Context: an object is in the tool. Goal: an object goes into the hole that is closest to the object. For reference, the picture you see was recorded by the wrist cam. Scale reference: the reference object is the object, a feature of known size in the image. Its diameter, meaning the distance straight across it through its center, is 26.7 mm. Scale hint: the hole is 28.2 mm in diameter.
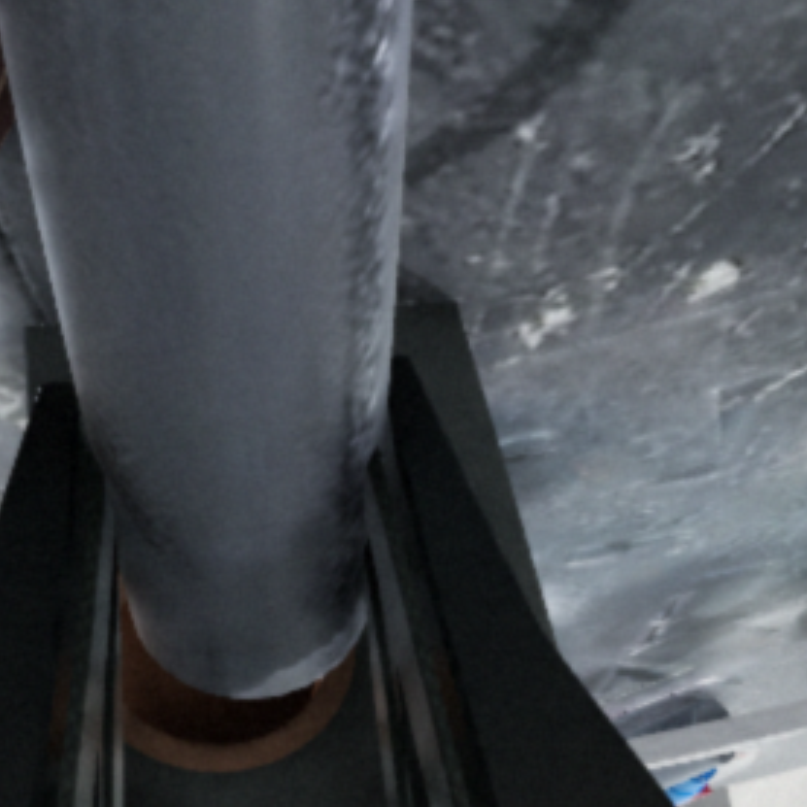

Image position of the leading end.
(249, 592)
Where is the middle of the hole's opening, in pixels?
(214, 637)
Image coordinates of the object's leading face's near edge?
(222, 697)
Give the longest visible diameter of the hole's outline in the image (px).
231 px
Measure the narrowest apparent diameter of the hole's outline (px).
207 px
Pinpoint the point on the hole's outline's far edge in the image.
(240, 539)
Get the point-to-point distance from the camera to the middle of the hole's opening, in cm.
15.6 cm
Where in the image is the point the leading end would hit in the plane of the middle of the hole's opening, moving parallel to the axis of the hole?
(236, 639)
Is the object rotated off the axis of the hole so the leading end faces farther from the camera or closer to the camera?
closer
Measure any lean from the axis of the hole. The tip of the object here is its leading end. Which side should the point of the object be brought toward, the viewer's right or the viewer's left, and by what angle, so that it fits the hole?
The viewer's left, 9°
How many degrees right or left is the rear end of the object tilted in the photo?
9° left.
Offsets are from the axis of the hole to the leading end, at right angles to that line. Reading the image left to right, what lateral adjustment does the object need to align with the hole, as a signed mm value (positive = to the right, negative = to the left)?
-2.7 mm
